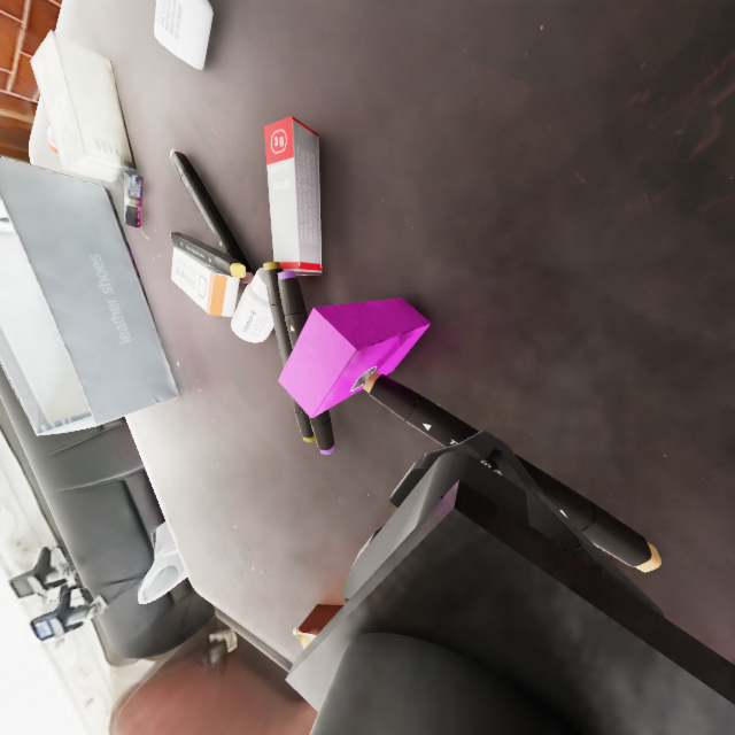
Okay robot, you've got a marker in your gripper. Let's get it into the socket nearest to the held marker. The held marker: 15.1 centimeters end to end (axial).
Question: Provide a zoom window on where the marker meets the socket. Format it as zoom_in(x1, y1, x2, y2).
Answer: zoom_in(330, 340, 450, 460)
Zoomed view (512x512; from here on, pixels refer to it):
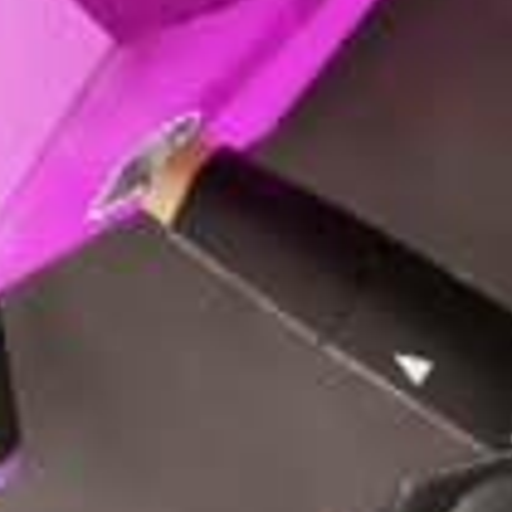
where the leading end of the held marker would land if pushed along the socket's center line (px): (155, 157)
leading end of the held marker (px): (164, 166)
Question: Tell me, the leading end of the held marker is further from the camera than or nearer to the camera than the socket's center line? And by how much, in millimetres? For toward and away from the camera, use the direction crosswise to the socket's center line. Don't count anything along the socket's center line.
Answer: Unclear from this view: somewhere between 1.0 mm nearer and 12.0 mm further. I'd look again from closer, or from another side.
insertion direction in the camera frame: [-0.69, -0.68, 0.23]
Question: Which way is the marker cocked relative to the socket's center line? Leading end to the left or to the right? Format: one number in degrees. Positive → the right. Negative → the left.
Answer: -12
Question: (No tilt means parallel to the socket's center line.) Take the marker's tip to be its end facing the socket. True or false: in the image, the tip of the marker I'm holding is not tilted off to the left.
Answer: False
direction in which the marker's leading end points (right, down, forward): [-0.82, -0.52, 0.23]
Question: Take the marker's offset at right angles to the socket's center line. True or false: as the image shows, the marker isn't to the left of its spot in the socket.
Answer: True
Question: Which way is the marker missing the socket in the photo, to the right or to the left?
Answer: It's missing it to the right.
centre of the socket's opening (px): (145, 165)
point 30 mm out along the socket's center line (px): (306, 328)
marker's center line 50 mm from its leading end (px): (495, 379)
